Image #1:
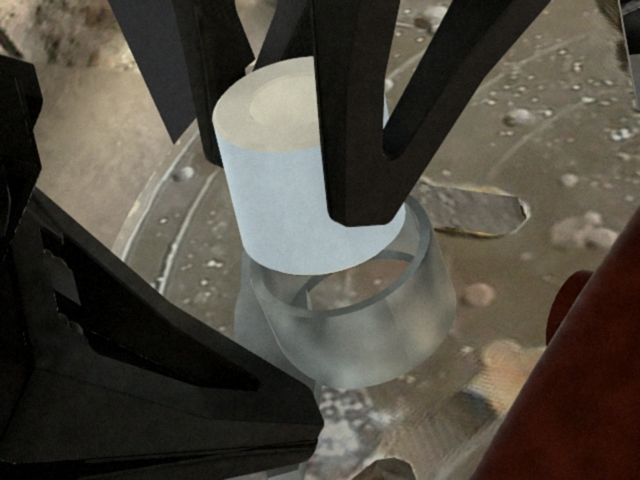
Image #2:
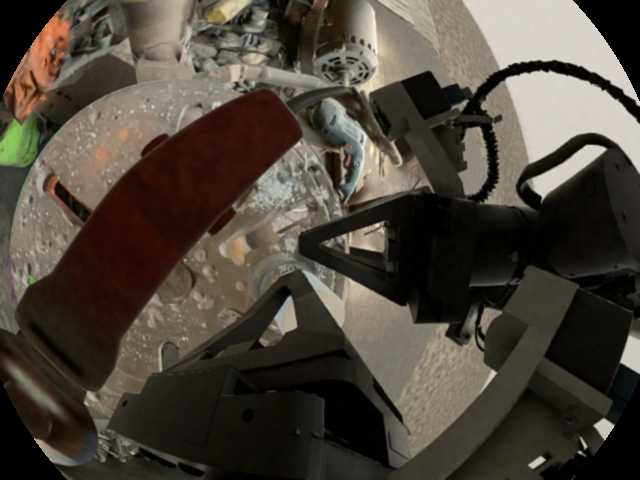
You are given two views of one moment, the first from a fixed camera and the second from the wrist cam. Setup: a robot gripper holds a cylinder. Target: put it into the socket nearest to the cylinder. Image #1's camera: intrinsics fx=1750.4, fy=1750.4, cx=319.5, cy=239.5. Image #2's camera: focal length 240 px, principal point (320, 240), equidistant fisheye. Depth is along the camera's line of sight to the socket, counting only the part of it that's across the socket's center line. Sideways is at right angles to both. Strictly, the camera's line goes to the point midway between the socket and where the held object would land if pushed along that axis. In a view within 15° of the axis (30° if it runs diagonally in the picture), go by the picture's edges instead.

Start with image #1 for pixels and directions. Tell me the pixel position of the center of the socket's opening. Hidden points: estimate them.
(339, 247)
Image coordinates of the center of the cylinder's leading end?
(324, 229)
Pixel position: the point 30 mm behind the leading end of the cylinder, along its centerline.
(298, 107)
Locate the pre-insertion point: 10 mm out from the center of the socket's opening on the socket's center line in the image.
(325, 214)
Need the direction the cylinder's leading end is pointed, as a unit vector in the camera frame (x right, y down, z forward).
[0.17, 0.80, 0.57]
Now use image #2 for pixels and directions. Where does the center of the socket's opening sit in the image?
(289, 291)
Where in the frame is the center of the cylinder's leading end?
(295, 295)
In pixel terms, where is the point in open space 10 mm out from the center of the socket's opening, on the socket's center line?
(296, 296)
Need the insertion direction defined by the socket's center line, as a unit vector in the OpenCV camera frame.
[-0.53, -0.10, 0.85]
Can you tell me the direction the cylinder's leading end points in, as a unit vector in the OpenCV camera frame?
[-0.40, -0.22, 0.89]
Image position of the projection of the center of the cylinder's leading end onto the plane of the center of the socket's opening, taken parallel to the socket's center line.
(291, 293)
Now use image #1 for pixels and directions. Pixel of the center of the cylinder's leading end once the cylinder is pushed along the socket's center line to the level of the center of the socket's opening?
(330, 245)
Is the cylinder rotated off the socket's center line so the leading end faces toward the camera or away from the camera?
Toward
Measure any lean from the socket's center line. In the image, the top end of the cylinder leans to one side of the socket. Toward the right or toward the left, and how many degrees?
Toward the right, 8°
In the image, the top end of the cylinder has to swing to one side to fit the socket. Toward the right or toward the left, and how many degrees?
Toward the left, 8°
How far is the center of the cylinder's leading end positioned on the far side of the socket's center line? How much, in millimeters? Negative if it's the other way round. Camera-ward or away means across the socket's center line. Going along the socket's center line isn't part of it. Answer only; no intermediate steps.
1.8
